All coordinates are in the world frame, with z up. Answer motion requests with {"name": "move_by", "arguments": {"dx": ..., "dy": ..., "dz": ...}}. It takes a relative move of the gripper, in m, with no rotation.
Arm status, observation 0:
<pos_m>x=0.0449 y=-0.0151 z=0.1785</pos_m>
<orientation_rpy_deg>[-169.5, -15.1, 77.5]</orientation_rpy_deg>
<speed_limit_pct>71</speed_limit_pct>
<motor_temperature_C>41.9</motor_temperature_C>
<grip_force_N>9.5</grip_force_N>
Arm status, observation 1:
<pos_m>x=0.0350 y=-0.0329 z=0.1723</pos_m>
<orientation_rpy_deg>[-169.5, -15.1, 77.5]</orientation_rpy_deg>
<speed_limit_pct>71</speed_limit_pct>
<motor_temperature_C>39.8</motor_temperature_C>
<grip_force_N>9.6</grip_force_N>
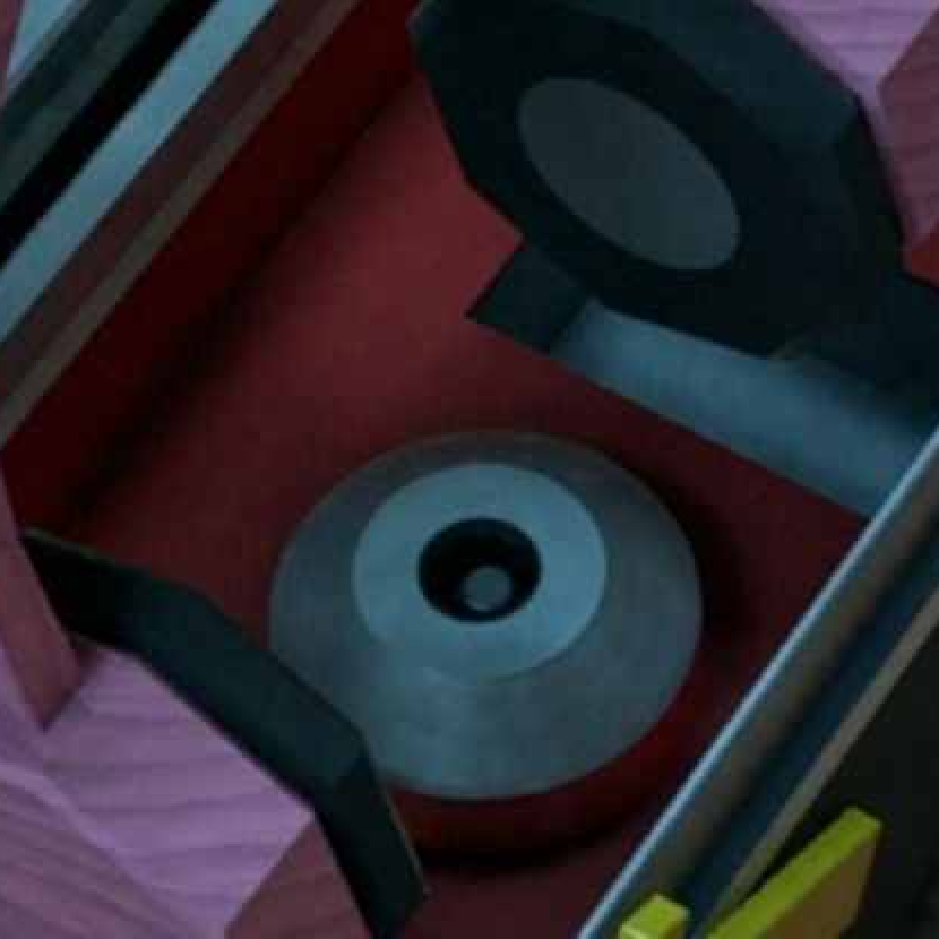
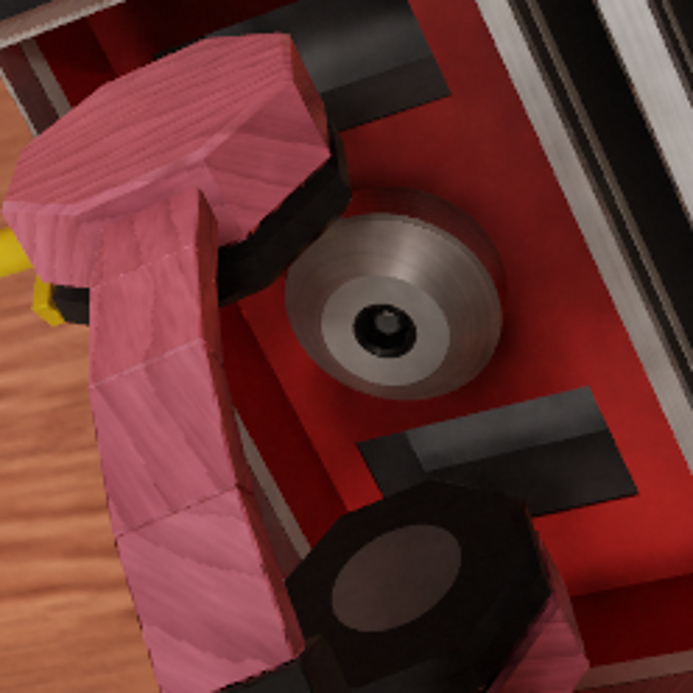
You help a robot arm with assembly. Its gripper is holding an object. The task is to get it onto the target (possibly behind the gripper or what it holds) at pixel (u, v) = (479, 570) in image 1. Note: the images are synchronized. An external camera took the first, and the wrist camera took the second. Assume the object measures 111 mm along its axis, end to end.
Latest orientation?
[-169.5, -15.1, 77.5]
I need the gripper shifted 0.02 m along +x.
{"name": "move_by", "arguments": {"dx": 0.0200, "dy": 0.0000, "dz": 0.0000}}
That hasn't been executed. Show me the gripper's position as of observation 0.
x=0.0449 y=-0.0151 z=0.1785
